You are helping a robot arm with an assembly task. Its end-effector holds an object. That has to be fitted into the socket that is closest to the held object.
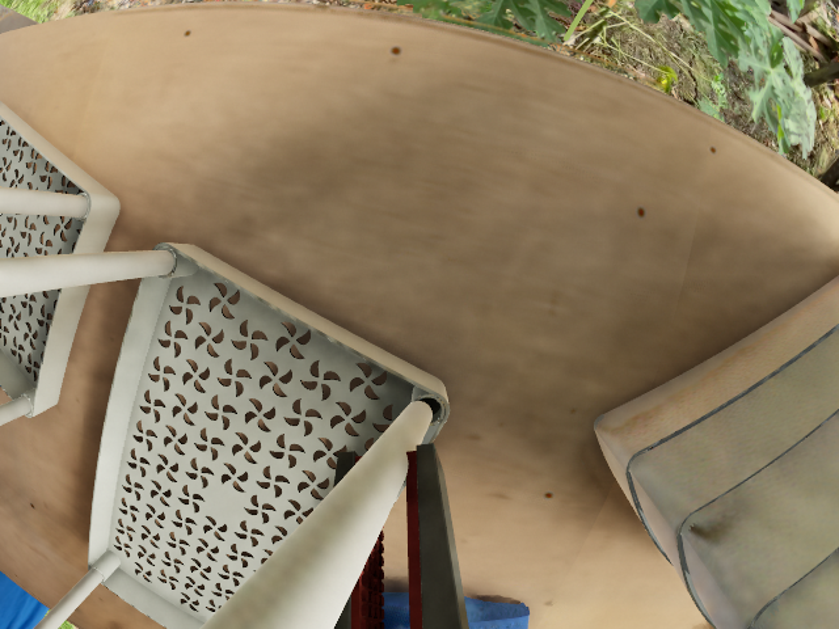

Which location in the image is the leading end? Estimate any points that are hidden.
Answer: x=418, y=414

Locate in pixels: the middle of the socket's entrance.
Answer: x=427, y=410

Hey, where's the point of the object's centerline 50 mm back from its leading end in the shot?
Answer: x=401, y=441

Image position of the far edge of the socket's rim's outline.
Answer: x=426, y=423

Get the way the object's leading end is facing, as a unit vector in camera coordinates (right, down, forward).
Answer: [0.11, 0.05, 0.99]

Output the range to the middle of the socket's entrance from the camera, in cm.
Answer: 19.8 cm

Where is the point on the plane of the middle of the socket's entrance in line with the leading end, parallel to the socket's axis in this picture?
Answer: x=419, y=406

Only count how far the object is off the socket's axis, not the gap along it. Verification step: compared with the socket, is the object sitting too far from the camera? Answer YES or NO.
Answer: NO

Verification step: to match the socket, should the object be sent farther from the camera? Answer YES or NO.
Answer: YES

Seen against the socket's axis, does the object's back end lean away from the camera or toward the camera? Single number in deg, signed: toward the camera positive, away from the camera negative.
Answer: 11

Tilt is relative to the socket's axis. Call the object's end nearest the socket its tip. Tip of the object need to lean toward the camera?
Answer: Yes

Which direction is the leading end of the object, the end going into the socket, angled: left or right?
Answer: right
